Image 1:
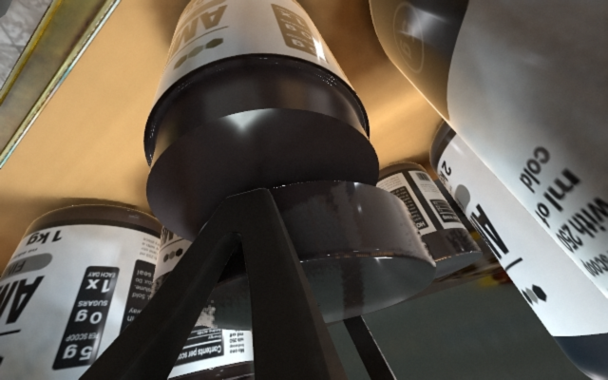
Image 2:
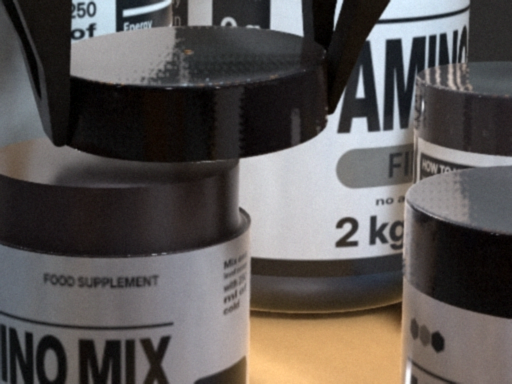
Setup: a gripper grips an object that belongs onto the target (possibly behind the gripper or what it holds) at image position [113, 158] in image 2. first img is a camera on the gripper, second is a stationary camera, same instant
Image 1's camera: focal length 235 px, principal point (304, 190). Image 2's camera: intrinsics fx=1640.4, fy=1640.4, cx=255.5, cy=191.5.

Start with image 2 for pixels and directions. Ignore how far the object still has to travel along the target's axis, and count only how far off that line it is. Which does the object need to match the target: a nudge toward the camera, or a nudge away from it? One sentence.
It needs a nudge toward the camera.
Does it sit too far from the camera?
Yes.
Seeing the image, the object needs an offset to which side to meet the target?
The left
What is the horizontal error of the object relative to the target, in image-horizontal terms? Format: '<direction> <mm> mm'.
right 25.4 mm
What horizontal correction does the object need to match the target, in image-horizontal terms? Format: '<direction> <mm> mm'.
left 25.4 mm
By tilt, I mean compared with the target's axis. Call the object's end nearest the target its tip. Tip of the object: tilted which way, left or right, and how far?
2° to the right
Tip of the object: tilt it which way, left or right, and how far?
2° to the left
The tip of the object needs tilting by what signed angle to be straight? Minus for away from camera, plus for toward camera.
+4°
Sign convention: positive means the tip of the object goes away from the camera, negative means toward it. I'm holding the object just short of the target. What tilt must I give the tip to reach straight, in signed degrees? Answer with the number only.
-4
